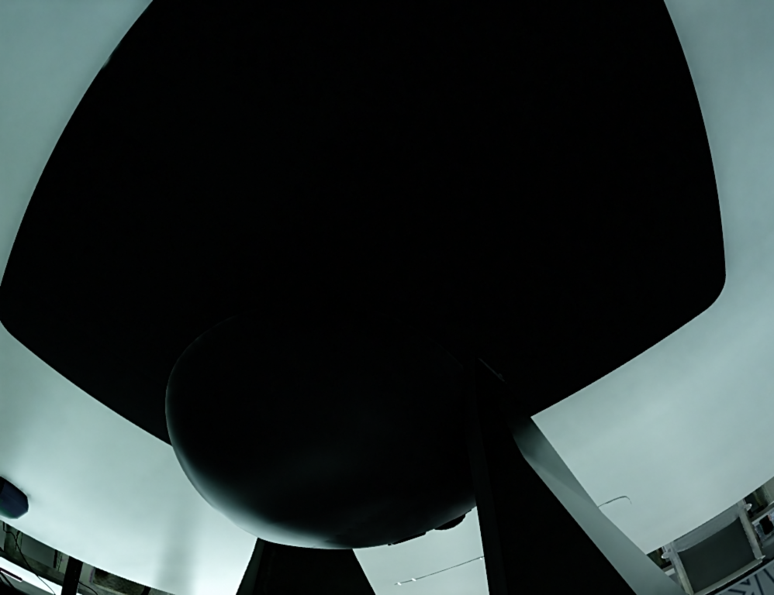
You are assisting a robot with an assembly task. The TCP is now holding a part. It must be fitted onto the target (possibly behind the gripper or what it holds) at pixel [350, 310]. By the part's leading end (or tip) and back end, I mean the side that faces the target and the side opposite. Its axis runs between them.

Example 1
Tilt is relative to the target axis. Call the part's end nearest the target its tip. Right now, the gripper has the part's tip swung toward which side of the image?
Left
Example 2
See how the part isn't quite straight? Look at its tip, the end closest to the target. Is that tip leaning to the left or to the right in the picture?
Left
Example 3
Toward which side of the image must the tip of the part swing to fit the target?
Right
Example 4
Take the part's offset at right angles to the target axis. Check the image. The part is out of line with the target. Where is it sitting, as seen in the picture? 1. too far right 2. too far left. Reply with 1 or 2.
1
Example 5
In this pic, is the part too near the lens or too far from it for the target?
Too far
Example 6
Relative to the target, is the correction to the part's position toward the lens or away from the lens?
Toward the lens
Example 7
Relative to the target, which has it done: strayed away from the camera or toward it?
away
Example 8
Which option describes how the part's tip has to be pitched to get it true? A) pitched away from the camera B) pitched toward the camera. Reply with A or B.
A
